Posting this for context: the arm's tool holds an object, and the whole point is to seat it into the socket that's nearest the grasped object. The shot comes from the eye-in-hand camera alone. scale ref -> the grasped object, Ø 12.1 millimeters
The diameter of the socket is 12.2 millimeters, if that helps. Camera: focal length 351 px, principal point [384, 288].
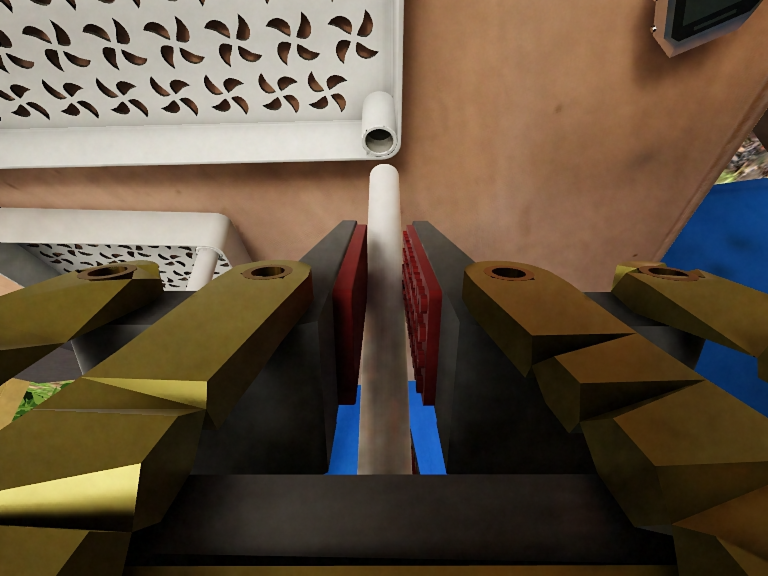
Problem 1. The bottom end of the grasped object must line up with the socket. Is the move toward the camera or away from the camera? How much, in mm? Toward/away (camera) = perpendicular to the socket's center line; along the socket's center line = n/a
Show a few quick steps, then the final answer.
Leading end at [384, 176], socket at [379, 141]
Gap along the axis ≈ 18.9 mm
Pushed straight in, it lands at [384, 146]
Its miss has a component of 4.3 px away from the camera
Scale that way ≈ 1.9 px/mm
Offset = 4.3 / 1.9 = 2.3 mm
Answer: Toward, 2.3 mm
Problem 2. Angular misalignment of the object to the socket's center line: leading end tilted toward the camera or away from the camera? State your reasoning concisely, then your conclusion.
If it were straight, the object would be seen about 43° from end-on
It's seen about 34° from end-on
Its tail end leans 43 - 34 = 9° toward the camera, so its leading end points away from the camera
Answer: Away
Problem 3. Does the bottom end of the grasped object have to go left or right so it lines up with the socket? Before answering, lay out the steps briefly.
Leading end at [384, 176], socket at [379, 141]
Gap along the axis ≈ 18.9 mm
Pushed straight in, it lands at [384, 146]
Its miss has a component of 4.7 px right
Scale that way ≈ 2.25 px/mm
Offset = 4.7 / 2.25 = 2.1 mm
Answer: Left
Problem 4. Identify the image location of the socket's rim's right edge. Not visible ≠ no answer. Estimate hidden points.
[393, 141]
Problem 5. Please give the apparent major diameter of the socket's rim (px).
28 px
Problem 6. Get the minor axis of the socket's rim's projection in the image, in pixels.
24 px
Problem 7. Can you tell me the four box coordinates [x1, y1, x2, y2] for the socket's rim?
[365, 129, 393, 153]
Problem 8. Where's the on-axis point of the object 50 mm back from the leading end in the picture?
[384, 264]
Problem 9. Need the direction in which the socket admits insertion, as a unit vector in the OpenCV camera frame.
[-0.01, -0.87, 0.49]
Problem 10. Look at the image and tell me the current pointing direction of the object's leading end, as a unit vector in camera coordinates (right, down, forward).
[0.00, -0.78, 0.62]
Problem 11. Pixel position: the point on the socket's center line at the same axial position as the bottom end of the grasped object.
[379, 172]
